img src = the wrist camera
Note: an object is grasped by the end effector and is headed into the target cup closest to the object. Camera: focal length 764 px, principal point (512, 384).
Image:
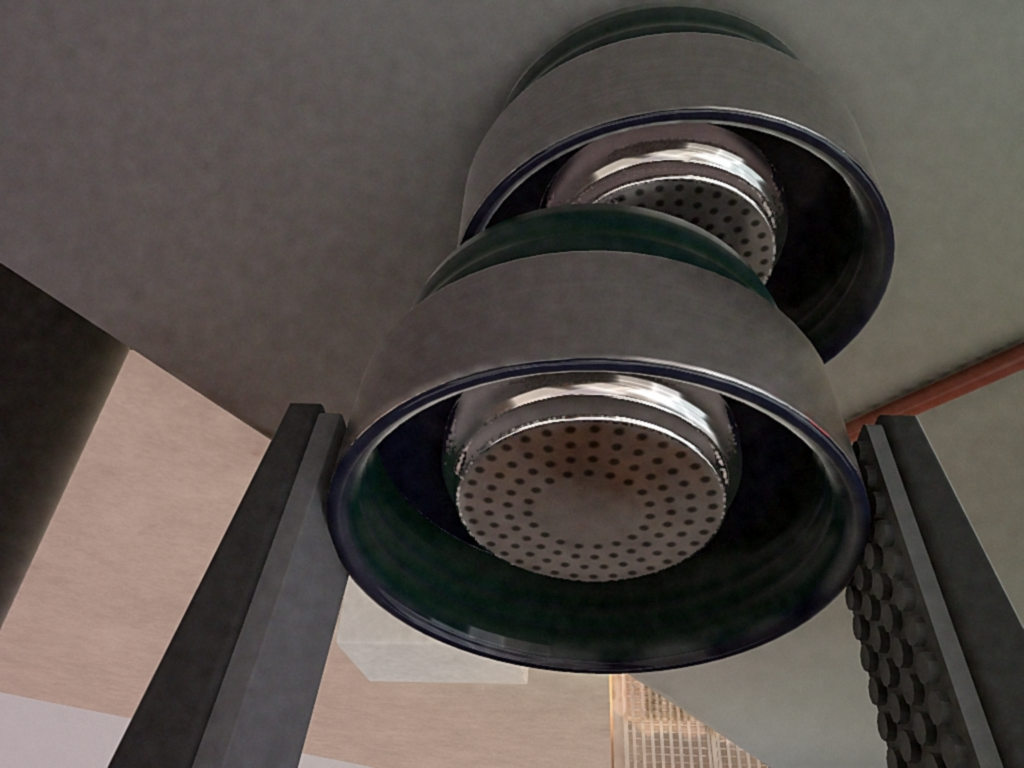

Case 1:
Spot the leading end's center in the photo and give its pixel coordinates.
(589, 361)
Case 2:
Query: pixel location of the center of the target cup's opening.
(664, 298)
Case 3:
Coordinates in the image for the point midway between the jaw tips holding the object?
(590, 416)
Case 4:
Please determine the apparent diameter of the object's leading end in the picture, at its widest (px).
369
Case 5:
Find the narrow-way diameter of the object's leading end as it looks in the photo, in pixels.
274
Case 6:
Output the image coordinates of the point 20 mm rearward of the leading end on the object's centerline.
(588, 454)
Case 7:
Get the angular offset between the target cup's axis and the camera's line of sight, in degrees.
46.7
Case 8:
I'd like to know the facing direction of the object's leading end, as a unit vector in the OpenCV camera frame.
[0.07, -0.70, 0.71]
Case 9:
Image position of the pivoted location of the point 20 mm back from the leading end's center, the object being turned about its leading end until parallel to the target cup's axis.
(590, 466)
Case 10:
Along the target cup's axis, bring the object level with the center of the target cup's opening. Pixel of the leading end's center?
(588, 328)
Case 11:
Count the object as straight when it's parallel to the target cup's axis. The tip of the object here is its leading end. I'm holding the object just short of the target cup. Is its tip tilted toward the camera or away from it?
Away from the camera.
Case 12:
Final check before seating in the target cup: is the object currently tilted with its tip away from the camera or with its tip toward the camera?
It is tilted with its tip 8.5° away from the camera.
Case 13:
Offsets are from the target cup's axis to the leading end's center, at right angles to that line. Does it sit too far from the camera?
Yes.
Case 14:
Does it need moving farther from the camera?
No.
